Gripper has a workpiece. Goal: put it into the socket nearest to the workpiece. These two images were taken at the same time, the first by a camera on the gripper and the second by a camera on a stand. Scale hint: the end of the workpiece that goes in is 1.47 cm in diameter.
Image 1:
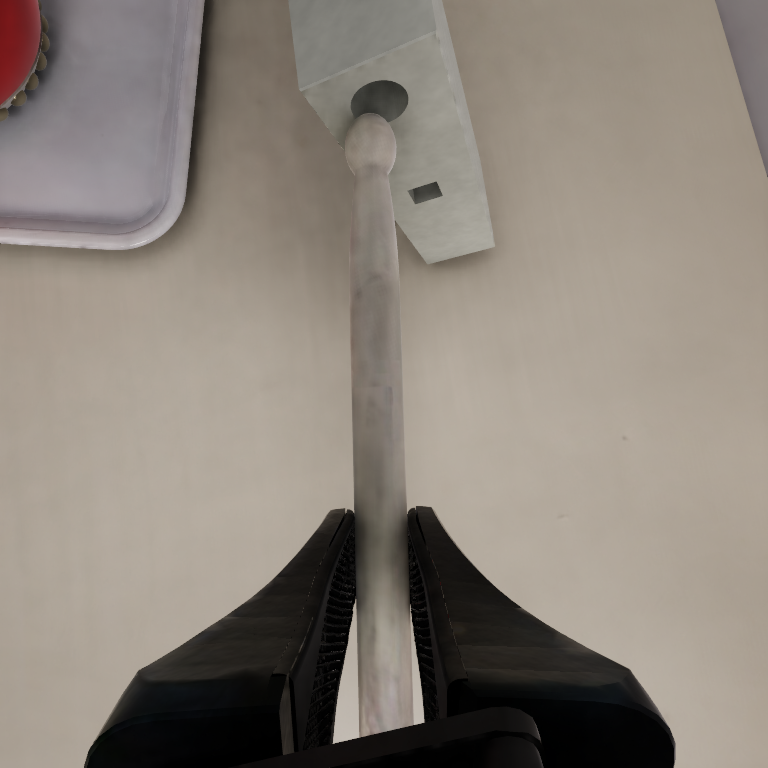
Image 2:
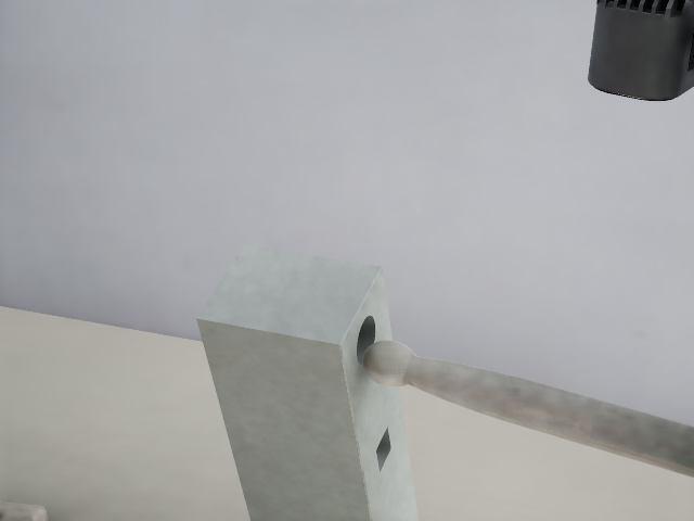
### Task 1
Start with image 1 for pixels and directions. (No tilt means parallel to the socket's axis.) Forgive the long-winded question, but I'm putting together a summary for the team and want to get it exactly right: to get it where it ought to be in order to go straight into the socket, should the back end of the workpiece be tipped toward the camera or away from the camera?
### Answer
Toward
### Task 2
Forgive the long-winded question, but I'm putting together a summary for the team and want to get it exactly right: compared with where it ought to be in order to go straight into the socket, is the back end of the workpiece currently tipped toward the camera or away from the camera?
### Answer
Away
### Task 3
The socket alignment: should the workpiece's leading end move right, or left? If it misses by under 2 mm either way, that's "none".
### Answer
right
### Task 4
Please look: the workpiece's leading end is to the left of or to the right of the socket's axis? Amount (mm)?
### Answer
3 mm left
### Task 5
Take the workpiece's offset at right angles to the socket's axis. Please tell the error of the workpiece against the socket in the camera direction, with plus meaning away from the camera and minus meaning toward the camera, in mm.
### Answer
+4 mm
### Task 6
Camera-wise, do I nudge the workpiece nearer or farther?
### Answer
nearer
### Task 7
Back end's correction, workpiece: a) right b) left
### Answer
a
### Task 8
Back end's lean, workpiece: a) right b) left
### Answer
b
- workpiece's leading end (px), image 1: [369, 117]
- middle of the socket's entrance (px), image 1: [379, 103]
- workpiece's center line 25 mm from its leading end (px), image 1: [372, 200]
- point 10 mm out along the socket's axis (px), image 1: [384, 136]
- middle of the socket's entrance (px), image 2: [366, 340]
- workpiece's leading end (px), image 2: [364, 356]
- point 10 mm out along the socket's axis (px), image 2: [395, 345]
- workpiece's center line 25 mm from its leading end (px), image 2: [434, 376]
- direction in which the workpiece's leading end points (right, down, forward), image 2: [-0.88, -0.23, 0.42]
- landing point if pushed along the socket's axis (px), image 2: [362, 355]
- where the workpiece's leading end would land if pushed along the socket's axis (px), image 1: [369, 115]
